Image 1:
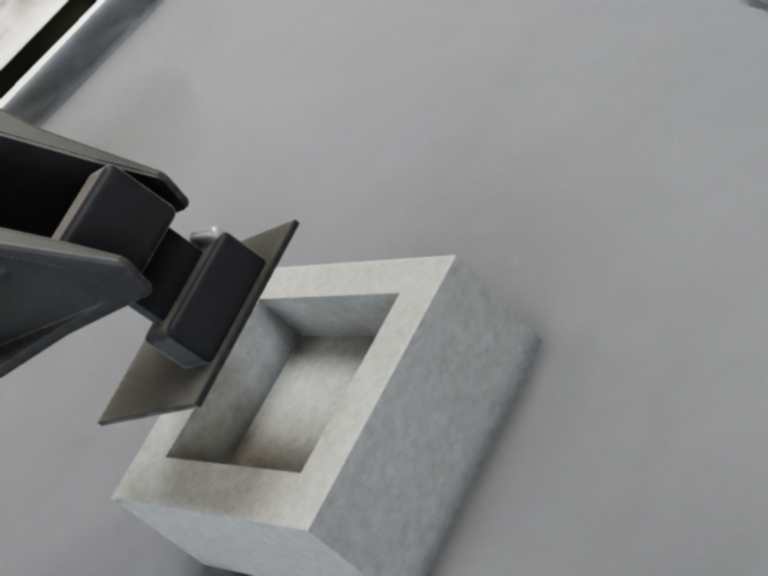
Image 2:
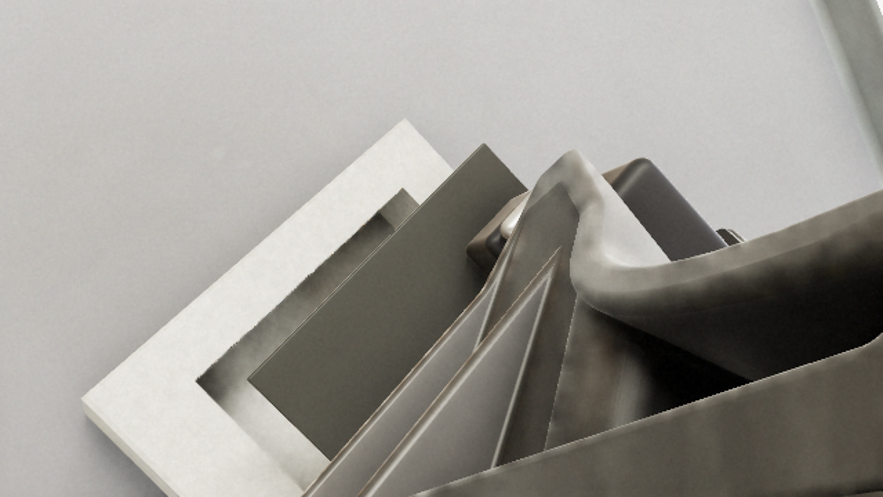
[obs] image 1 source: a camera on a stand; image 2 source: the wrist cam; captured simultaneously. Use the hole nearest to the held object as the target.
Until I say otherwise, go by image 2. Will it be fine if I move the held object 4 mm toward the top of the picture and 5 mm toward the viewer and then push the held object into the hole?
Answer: No. Swing the held object's tail end 6 degrees toward the top of the picture and 8 degrees away from the viewer, pivoting on its leading end. Then make that move, and push it straight in.
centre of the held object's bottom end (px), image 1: (197,328)
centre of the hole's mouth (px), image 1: (278,378)
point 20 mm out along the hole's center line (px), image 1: (232,339)
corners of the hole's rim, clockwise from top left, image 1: (259,299), (399,293), (300,473), (165,457)
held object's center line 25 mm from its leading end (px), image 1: (126,280)
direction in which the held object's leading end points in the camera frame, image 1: [0.75, 0.55, 0.37]
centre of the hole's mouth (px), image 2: (393,365)
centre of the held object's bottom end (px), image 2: (469,354)
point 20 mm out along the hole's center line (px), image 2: (422,353)
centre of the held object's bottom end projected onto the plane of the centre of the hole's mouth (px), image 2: (415,373)
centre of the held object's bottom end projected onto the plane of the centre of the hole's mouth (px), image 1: (274,393)
